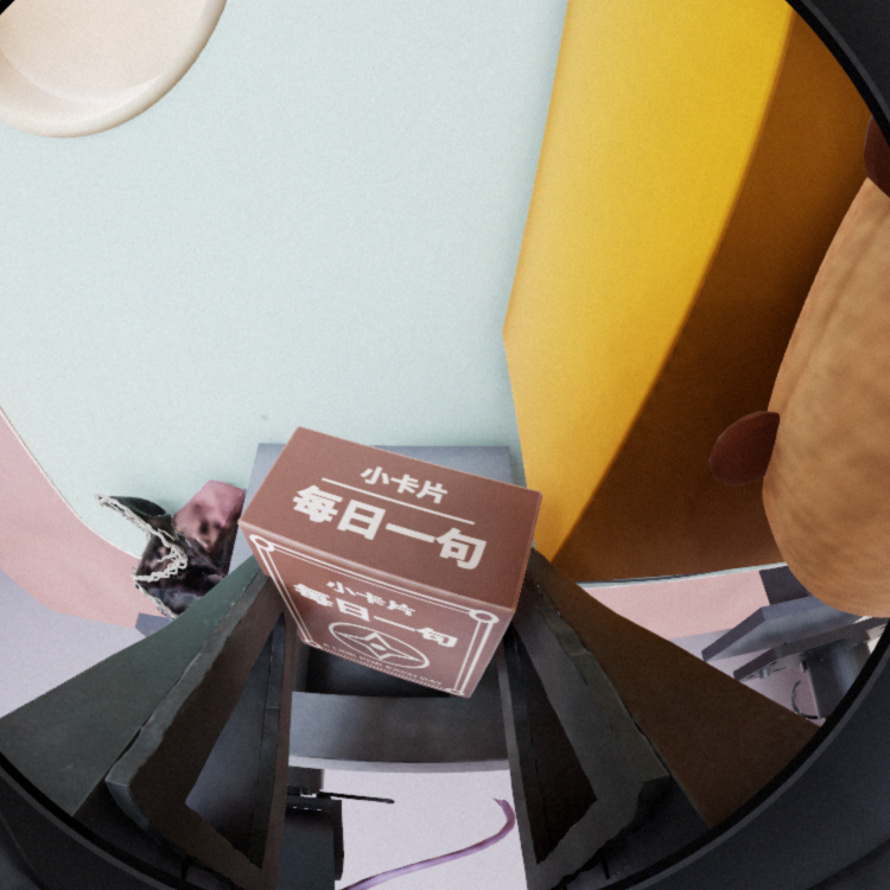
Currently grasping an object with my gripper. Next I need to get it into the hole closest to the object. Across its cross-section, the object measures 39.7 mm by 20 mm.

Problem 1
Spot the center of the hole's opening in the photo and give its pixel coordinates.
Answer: (370, 652)

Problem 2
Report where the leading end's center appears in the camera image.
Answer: (398, 634)

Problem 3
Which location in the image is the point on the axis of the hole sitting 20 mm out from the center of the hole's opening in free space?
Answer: (363, 627)

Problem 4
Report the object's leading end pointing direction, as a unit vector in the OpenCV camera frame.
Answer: [-0.01, 0.71, 0.71]

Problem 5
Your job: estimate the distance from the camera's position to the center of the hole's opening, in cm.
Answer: 13.7 cm

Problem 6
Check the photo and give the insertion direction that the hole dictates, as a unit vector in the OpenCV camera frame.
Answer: [-0.01, 0.71, 0.71]

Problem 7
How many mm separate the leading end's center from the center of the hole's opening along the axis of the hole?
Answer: 14.5 mm

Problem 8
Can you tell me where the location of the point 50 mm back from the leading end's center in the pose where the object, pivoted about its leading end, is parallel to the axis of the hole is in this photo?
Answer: (390, 526)

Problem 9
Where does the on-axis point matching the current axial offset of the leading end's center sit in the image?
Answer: (365, 634)

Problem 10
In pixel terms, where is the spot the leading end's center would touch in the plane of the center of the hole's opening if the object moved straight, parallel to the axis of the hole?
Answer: (399, 652)

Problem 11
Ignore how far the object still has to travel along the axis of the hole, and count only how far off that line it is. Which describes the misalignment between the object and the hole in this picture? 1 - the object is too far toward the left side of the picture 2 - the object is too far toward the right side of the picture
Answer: 2

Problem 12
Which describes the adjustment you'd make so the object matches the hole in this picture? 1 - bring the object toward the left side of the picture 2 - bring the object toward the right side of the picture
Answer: 1

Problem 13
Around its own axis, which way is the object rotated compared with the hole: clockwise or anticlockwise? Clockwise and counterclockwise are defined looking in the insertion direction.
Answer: Clockwise

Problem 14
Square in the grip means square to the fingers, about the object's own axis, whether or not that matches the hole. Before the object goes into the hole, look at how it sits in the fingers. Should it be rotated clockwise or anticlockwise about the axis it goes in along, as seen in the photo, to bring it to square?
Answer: It should be rotated anticlockwise.

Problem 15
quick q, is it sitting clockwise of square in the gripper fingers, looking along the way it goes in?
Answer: yes

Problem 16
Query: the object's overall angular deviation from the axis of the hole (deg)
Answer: 0°
